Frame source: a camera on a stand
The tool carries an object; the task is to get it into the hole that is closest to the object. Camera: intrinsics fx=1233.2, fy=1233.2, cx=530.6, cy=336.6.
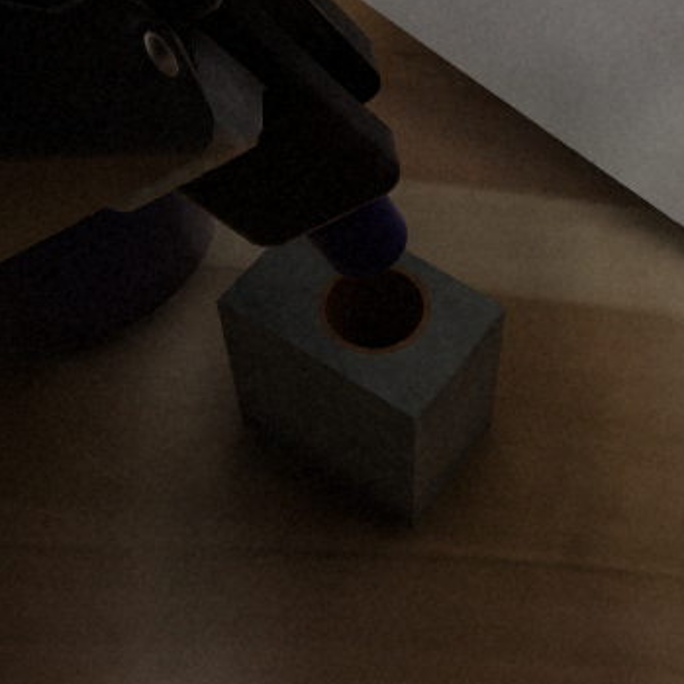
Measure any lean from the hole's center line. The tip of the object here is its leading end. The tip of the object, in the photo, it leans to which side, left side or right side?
right
